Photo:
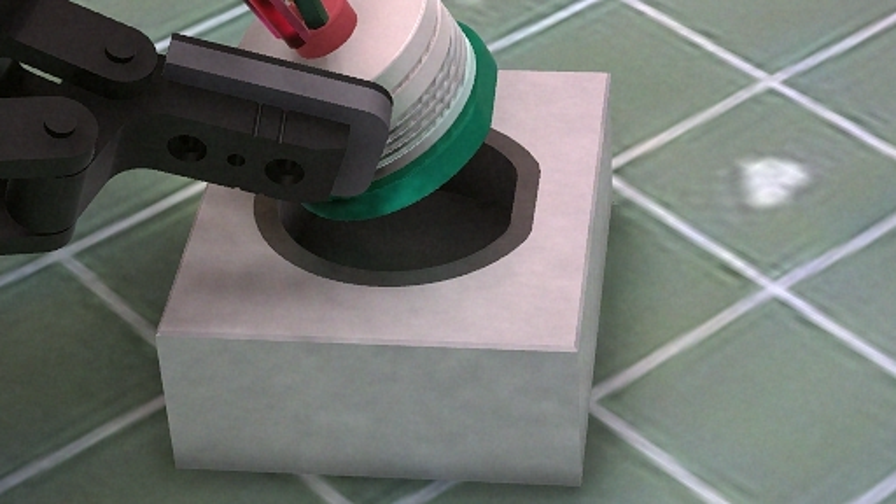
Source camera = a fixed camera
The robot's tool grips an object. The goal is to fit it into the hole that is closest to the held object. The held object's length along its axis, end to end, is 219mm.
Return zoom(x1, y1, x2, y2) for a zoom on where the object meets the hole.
zoom(110, 0, 510, 400)
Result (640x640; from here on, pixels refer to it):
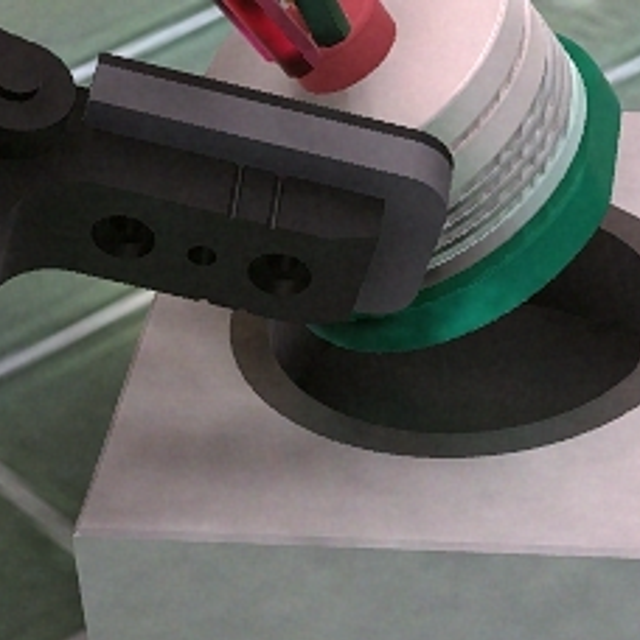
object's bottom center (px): (459, 208)
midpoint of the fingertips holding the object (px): (394, 82)
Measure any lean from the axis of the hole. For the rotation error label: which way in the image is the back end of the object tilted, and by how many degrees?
Left, 25°
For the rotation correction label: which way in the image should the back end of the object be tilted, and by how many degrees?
Right, 25°
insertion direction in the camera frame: [0.05, 0.80, 0.60]
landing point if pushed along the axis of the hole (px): (464, 273)
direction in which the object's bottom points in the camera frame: [0.46, 0.62, 0.64]
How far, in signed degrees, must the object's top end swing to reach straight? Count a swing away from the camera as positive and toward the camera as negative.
+7°
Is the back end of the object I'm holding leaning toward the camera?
Yes.
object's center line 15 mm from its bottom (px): (393, 116)
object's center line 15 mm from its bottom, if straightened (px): (451, 92)
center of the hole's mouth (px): (465, 313)
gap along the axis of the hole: 8.7 mm
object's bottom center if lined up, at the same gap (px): (460, 247)
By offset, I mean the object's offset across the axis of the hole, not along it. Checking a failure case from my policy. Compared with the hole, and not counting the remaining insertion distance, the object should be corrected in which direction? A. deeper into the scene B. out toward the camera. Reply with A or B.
B
